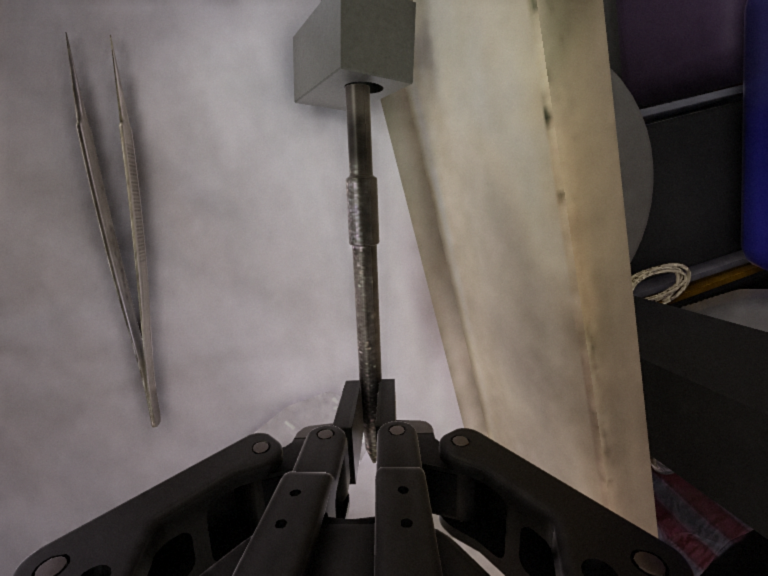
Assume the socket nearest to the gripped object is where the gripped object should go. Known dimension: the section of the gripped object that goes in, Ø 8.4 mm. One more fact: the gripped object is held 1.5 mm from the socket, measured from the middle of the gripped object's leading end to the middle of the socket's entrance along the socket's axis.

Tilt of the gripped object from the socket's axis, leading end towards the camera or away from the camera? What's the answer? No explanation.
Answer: towards

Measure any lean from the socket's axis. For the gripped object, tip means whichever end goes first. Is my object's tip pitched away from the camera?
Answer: No.

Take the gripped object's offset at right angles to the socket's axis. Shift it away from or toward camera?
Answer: Away

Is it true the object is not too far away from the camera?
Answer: Yes

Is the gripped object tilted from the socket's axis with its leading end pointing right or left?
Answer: left

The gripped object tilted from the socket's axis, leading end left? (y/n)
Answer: yes

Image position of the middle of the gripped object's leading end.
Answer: (357, 86)

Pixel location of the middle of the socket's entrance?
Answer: (363, 87)

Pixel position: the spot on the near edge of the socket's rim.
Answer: (364, 81)

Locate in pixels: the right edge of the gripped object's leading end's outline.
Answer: (369, 86)

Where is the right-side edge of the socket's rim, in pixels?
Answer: (383, 88)

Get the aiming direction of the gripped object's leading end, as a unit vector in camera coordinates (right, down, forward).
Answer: [-0.03, -0.97, -0.25]

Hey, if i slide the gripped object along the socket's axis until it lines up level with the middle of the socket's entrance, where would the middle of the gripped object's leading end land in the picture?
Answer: (357, 81)

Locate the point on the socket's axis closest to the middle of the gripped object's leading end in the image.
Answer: (363, 92)
